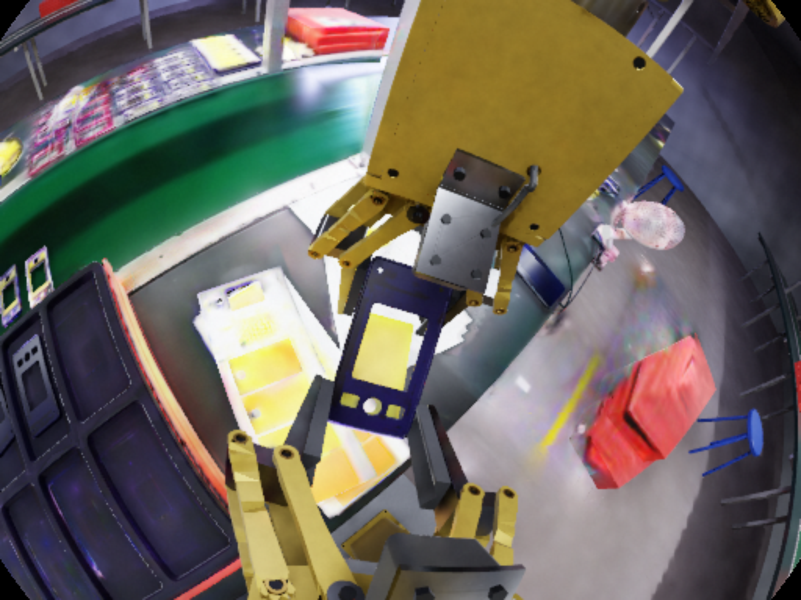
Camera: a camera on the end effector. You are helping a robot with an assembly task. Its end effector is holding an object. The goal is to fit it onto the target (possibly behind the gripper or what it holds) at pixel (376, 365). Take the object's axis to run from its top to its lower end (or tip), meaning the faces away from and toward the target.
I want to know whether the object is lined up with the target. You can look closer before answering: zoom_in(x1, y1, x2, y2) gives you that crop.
zoom_in(200, 180, 520, 500)
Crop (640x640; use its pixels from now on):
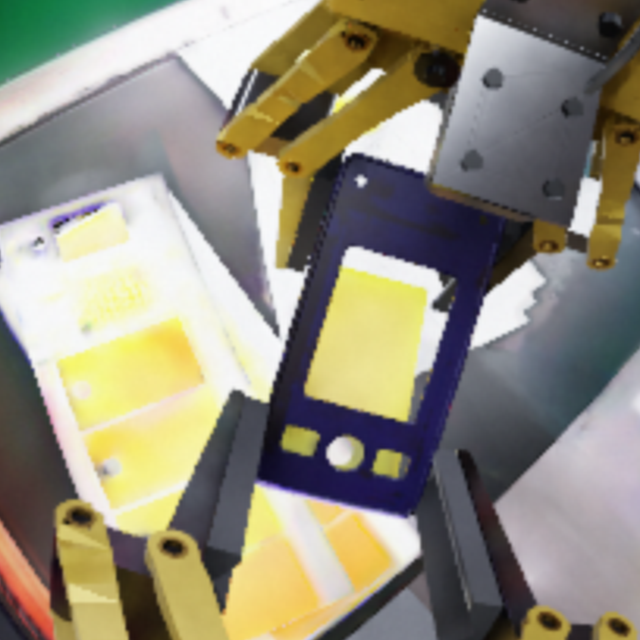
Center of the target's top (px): (353, 370)
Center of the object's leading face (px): (377, 340)
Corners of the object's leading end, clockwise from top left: (344, 149), (506, 203), (409, 516), (246, 475)
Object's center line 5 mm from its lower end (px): (379, 342)
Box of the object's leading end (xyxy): [246, 149, 506, 516]
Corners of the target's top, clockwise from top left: (316, 257), (429, 289), (396, 491), (266, 462)
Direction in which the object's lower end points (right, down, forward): [-0.17, 0.02, 0.99]
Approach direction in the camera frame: [-0.27, 0.45, 0.85]
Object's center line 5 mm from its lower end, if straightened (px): (381, 335)
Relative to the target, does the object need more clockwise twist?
No.
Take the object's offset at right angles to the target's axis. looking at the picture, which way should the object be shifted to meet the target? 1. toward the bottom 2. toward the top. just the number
2
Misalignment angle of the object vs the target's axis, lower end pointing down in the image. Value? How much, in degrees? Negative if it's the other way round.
-26
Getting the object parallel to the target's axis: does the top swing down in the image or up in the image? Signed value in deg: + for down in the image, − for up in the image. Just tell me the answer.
-26
